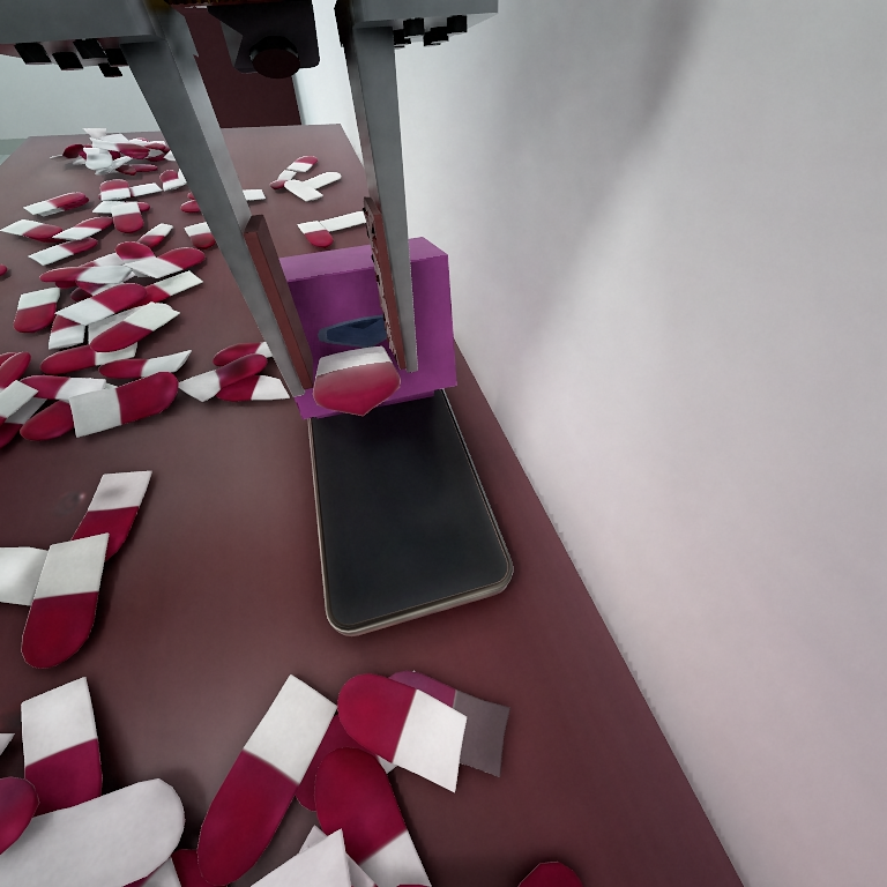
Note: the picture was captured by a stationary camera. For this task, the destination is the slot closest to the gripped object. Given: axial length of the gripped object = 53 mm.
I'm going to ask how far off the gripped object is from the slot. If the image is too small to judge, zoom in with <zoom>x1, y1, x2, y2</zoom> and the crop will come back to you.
<zoom>240, 290, 450, 500</zoom>
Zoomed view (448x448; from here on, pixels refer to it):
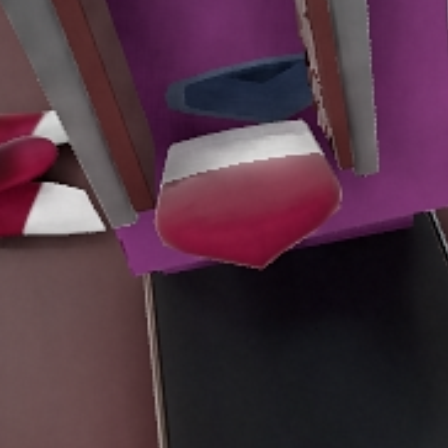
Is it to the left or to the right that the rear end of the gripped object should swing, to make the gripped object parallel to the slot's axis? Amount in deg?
0°
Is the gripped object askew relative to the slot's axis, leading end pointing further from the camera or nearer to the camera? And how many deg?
further, 11°
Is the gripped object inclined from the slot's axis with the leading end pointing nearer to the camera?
no
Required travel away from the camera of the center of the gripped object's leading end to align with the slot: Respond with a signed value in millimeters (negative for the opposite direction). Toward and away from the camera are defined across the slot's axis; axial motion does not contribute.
-6.3
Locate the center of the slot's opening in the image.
(269, 92)
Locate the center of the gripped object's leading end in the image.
(239, 142)
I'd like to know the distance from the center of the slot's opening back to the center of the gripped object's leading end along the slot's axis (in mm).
3.0 mm
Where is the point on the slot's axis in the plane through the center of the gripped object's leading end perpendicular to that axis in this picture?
(271, 98)
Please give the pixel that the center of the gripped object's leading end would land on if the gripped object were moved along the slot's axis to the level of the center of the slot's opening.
(238, 135)
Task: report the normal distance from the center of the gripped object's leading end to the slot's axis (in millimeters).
9.6 mm
